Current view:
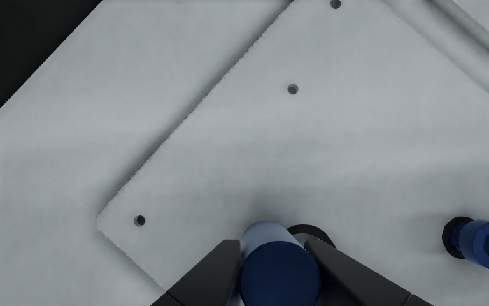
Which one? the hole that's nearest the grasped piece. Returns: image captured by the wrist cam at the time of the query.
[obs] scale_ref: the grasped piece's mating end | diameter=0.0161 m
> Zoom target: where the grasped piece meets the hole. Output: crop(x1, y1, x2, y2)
crop(160, 86, 380, 306)
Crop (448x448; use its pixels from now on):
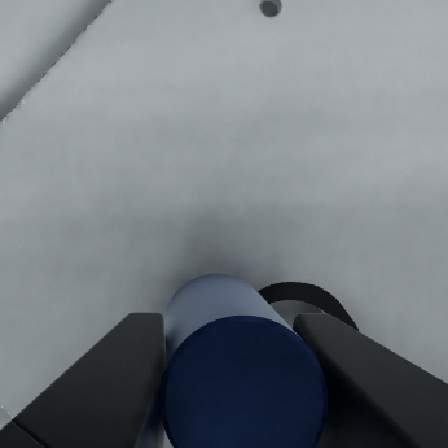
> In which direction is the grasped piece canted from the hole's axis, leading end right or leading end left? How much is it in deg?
1° right
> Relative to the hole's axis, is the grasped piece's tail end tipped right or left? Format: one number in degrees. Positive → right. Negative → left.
-1
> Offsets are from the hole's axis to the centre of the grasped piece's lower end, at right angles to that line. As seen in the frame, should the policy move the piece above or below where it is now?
Below
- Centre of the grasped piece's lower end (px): (216, 327)
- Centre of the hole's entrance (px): (290, 358)
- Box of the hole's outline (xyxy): [232, 299, 347, 417]
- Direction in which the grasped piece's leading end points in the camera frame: [0.00, 0.07, 1.00]
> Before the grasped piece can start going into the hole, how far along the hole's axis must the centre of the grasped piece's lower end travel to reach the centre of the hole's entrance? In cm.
Unclear from nearly end-on: roughly 0 to 0.6 cm. A side view would help.
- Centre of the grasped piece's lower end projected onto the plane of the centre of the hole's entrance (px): (216, 327)
